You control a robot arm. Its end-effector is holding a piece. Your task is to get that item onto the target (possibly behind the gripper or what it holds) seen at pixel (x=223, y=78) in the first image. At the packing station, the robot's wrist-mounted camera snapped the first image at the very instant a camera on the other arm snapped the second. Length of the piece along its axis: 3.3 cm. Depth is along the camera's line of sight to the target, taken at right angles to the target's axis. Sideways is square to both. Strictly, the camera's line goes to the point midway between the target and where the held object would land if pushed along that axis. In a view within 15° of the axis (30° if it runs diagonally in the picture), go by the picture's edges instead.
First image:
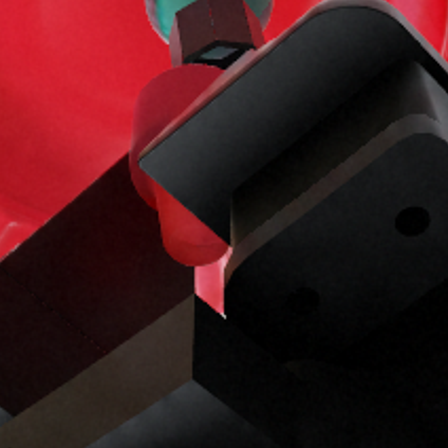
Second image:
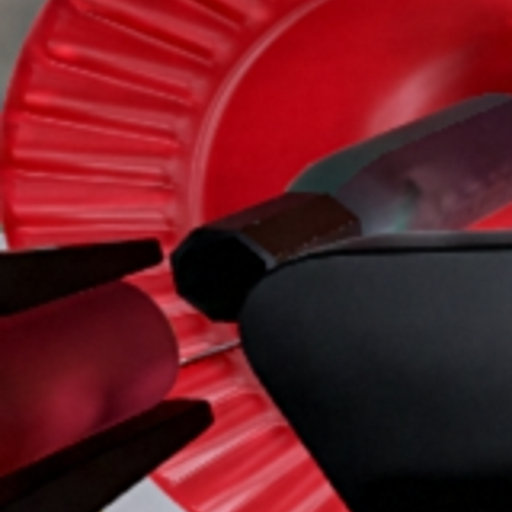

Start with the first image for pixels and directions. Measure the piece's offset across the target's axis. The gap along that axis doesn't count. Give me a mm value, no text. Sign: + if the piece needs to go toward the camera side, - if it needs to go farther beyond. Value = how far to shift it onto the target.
-1
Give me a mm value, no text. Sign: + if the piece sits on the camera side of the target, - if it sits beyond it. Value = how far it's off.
1
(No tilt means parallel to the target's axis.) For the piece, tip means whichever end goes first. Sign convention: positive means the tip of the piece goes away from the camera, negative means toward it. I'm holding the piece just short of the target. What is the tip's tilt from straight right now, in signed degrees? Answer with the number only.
11
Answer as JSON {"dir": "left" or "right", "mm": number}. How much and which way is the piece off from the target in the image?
{"dir": "left", "mm": 5}
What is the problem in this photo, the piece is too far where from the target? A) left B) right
A
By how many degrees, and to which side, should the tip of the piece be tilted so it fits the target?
3° to the left
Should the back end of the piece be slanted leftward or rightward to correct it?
It should be slanted rightward.
